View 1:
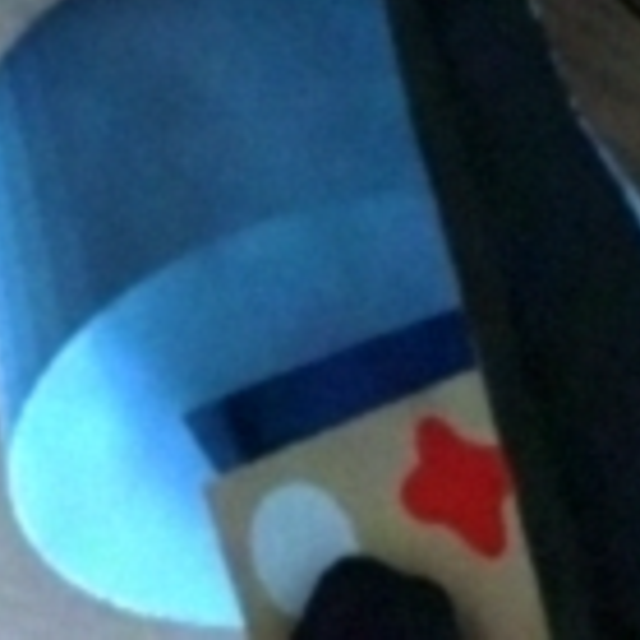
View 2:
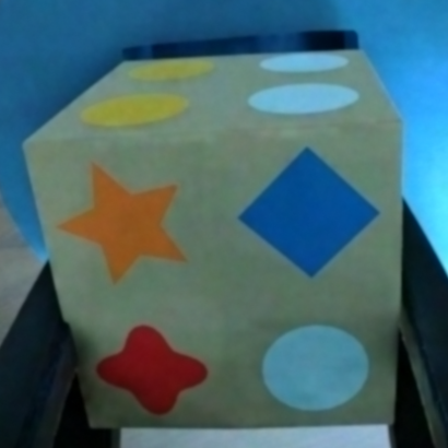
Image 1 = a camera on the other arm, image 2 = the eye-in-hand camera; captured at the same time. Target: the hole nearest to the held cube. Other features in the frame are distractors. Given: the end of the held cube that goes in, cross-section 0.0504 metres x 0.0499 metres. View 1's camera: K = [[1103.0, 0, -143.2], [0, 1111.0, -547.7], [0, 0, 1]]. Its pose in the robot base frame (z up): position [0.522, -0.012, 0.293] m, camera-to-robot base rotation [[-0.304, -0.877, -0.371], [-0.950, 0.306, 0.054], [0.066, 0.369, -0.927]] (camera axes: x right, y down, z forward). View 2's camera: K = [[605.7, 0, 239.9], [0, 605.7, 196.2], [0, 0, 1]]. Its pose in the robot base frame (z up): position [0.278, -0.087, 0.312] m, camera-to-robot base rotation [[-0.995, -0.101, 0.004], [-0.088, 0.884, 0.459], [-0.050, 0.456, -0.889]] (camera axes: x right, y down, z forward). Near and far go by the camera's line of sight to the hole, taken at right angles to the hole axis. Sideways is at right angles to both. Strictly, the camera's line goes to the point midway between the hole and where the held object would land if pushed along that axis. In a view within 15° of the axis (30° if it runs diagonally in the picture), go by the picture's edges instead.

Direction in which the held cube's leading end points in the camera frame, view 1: [-0.10, -0.34, 0.94]
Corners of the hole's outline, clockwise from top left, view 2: (119, 44), (360, 27), (358, 240), (153, 249)
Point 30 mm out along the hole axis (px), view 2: (240, 212)
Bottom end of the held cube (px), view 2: (247, 167)
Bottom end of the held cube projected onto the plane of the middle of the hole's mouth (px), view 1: (358, 438)
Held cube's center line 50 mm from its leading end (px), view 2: (227, 298)
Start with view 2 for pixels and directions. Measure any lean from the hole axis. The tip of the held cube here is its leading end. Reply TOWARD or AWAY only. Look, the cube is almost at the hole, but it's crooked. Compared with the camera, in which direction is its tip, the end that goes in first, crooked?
AWAY
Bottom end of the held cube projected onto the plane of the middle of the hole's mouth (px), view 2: (248, 153)
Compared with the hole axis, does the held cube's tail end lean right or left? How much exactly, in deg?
Left, 1 degree
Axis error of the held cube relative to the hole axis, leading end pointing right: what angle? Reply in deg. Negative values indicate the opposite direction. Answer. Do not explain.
+1
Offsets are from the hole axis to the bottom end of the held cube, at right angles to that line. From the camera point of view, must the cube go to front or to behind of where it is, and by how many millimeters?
To front, 0.9 mm
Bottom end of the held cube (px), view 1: (380, 494)
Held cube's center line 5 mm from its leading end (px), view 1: (397, 532)
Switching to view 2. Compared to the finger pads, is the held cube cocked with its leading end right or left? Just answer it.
Right
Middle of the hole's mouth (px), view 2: (247, 149)
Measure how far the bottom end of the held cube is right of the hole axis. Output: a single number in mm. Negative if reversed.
+0.4
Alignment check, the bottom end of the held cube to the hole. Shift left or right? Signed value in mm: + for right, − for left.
-0.4
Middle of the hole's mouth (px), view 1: (363, 436)
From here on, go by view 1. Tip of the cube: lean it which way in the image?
Right
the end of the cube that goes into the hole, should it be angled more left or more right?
right
